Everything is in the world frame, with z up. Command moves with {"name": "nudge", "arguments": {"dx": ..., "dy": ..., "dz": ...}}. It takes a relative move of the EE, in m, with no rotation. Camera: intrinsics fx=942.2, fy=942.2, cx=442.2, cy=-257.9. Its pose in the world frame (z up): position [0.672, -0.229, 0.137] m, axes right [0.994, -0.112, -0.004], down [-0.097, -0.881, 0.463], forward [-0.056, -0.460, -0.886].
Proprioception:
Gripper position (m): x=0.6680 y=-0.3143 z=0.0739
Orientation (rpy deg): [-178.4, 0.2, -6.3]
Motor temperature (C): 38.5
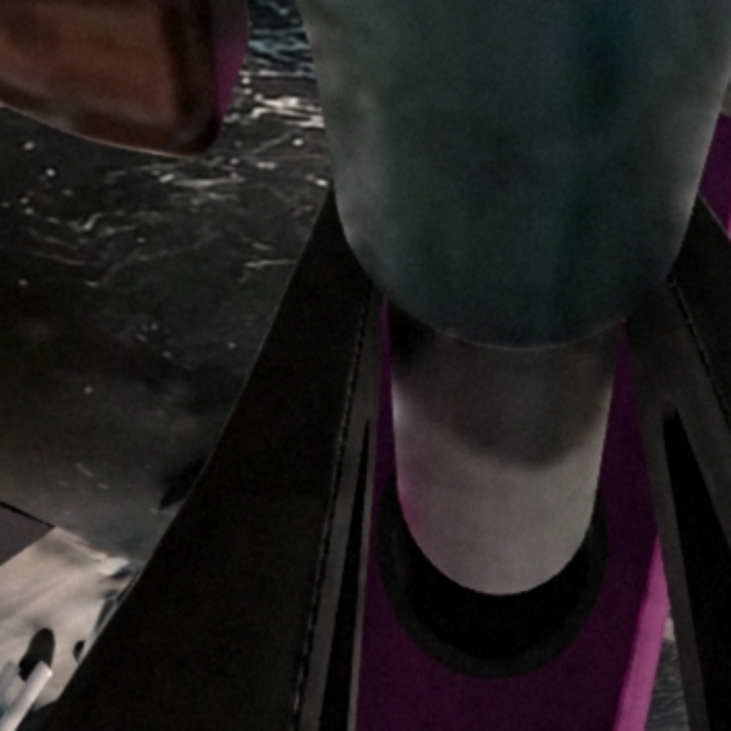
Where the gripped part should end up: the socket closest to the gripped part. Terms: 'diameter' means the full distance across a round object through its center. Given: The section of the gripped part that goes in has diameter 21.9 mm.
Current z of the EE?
0.0739 m

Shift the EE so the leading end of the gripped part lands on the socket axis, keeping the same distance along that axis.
{"name": "nudge", "arguments": {"dx": -0.0023, "dy": 0.0000, "dz": -0.0039}}

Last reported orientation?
[-178.4, 0.2, -6.3]

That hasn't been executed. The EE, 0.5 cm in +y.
{"name": "nudge", "arguments": {"dx": 0.0000, "dy": 0.0050, "dz": 0.0000}}
